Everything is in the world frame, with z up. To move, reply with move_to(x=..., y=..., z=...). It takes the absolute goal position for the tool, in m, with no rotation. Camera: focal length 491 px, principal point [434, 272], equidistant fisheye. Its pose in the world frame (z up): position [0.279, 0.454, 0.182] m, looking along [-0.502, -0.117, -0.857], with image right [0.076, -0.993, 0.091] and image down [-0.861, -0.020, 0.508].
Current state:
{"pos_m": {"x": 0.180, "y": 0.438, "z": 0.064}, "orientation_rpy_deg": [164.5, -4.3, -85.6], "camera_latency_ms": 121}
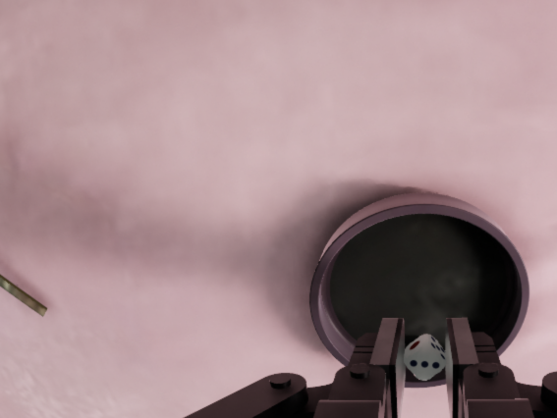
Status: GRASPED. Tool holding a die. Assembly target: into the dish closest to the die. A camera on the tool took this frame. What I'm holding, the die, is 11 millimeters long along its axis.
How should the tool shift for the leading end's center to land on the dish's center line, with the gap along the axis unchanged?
move_to(x=0.181, y=0.438, z=0.064)

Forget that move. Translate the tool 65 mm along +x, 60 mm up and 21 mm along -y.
move_to(x=0.245, y=0.417, z=0.124)
